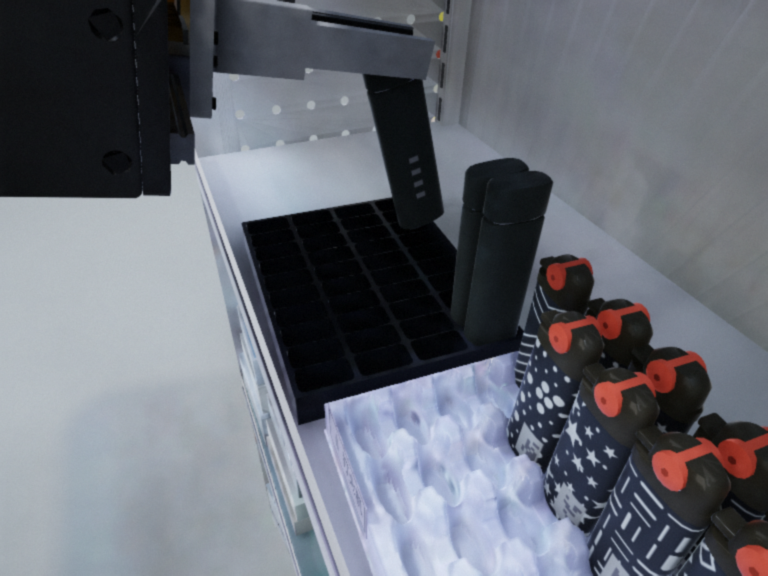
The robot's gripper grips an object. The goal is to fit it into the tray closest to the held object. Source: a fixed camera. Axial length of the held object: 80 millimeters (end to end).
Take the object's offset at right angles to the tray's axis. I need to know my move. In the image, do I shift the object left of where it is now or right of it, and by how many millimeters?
Right of it, 2.9 mm
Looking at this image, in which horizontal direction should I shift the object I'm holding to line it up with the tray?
To the right.
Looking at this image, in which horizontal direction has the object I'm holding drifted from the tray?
To the left.
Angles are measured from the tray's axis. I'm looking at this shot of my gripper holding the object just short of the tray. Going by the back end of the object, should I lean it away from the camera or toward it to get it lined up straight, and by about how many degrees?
Away from the camera, 7°
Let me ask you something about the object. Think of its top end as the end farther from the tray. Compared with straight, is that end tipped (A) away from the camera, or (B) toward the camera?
B
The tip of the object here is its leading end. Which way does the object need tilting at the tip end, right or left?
Left
